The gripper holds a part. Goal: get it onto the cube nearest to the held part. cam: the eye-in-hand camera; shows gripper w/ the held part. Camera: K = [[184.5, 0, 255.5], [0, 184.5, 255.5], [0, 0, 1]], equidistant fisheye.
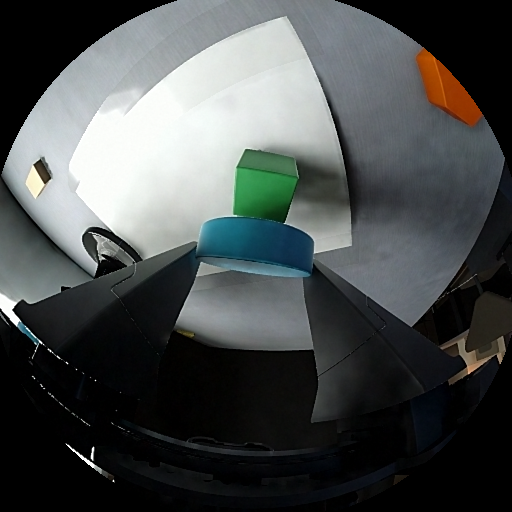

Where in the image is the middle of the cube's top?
[262, 197]

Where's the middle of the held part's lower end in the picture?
[257, 238]

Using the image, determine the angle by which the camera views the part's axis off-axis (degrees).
75

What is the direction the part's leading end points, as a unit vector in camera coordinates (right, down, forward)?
[0.14, -0.98, 0.16]

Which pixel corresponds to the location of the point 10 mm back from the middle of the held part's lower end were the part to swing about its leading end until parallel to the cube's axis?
[255, 254]

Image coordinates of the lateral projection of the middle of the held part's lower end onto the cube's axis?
[260, 214]

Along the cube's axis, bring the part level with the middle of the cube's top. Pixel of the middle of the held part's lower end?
[259, 220]

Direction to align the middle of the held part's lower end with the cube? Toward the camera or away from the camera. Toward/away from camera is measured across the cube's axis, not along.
toward

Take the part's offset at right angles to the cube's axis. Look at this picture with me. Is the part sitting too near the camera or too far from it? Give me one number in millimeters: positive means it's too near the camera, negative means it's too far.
-14.0 mm

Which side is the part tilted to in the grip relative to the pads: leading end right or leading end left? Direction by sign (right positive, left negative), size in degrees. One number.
0

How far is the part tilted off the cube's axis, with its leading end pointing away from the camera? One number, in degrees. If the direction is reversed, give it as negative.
-29
